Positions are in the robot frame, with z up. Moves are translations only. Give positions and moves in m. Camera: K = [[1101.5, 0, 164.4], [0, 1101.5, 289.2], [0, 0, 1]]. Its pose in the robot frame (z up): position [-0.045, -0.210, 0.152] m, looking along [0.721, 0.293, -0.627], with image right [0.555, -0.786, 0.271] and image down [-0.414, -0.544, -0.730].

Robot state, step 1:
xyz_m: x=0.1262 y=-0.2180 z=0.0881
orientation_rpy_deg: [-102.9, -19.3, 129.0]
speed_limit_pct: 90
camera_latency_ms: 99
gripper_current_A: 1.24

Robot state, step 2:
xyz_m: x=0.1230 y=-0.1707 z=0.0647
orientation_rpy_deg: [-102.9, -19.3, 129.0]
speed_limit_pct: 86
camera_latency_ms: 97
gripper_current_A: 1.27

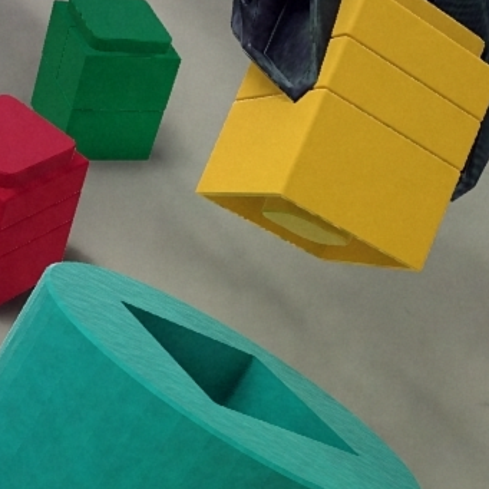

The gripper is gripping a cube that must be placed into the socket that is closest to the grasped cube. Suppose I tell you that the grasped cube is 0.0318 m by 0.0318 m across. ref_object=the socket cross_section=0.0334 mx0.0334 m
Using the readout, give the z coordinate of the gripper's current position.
0.0647

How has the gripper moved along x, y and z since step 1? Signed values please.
x=-0.0032 y=0.0473 z=-0.0234

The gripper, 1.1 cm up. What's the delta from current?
x=0.0000 y=0.0000 z=0.0110
